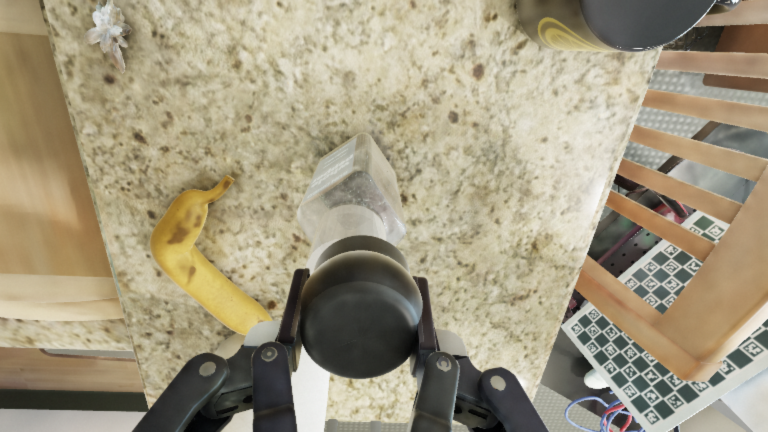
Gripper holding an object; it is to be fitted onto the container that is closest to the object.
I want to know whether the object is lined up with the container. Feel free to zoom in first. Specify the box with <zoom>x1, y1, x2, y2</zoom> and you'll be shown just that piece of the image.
<zoom>230, 190, 410, 370</zoom>
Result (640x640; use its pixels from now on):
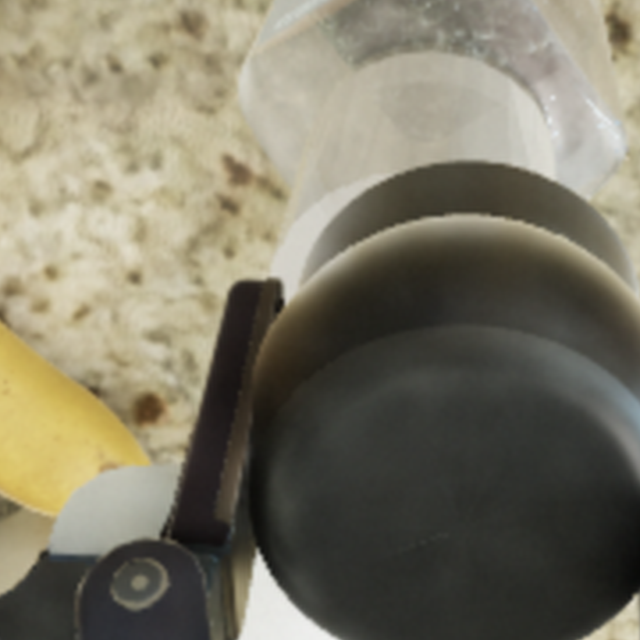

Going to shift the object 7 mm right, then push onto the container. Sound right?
No. That move goes the wrong way. Swing the object's rear end 3 deg farther from the camera, pivoting on its leading end. Shift the object 7 mm left. Then push it straight on.

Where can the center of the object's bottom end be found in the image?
[469, 315]

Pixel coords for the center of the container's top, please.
[417, 302]

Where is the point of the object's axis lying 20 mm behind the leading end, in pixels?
[466, 400]

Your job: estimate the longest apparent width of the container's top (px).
299

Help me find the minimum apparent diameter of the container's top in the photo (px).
249

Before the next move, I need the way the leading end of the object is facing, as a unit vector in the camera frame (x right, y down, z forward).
[-0.04, -0.37, 0.93]

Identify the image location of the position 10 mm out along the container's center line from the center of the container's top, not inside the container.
[413, 344]

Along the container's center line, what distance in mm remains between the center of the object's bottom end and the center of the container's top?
3 mm

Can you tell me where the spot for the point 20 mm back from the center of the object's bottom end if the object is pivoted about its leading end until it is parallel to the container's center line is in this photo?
[466, 407]

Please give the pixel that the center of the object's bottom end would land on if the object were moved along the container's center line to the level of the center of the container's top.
[469, 304]
